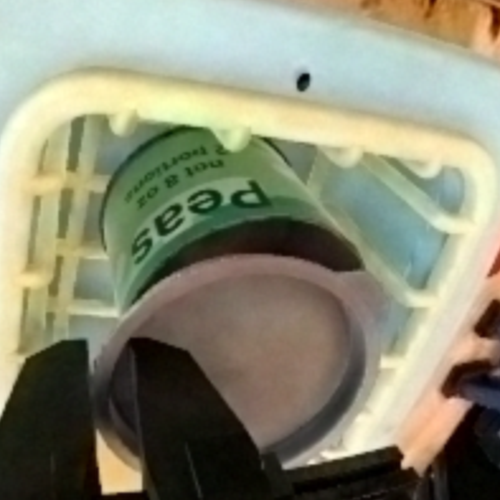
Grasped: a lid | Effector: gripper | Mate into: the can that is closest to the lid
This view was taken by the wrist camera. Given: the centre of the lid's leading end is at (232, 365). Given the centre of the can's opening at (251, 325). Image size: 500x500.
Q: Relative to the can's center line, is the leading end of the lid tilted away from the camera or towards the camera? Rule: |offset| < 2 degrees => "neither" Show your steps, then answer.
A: If it were straight, the lid would be seen about 48° from end-on
It's seen about 39° from end-on
Its rear end leans 48 - 39 = 9° towards the camera, so its leading end points away from the camera
So: Away
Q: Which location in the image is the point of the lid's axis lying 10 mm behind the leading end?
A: (243, 391)
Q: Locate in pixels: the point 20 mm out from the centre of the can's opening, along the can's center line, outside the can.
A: (278, 382)
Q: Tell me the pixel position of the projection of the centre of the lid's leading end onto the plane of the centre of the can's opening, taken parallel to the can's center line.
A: (221, 336)
